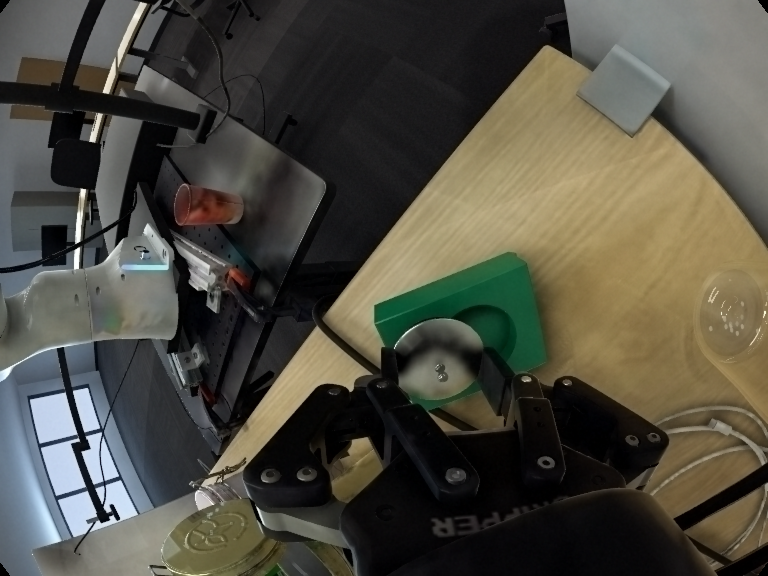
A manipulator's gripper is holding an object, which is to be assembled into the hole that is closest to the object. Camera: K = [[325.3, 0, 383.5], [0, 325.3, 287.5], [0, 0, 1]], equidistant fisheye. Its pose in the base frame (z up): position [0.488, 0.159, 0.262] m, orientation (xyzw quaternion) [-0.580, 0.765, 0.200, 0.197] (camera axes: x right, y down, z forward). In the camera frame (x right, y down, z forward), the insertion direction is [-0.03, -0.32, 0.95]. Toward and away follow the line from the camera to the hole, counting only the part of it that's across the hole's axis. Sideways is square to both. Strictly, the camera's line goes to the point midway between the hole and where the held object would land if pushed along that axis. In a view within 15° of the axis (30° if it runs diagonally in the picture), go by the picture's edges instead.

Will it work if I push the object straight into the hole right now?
Not yet. Move the object 25 mm to the right and 22 mm further from the camera. Then slide it straight in.

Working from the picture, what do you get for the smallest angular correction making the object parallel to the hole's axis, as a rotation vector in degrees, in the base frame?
[1, 0, 0]

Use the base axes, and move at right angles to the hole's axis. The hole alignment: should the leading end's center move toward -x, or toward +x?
-x

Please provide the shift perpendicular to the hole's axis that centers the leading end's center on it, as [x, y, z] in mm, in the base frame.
[-14.7, -22.6, -19.5]

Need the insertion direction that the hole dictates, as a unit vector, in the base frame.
[0.38, 0.45, -0.81]
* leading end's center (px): (436, 354)
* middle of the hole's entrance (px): (478, 344)
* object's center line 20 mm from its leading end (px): (442, 375)
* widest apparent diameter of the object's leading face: 84 px
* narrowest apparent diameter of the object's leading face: 70 px
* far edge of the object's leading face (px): (451, 384)
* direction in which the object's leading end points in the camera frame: [-0.02, -0.32, 0.95]
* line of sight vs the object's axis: 32°
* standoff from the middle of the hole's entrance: 25 mm
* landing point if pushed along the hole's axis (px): (429, 334)
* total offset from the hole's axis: 33 mm
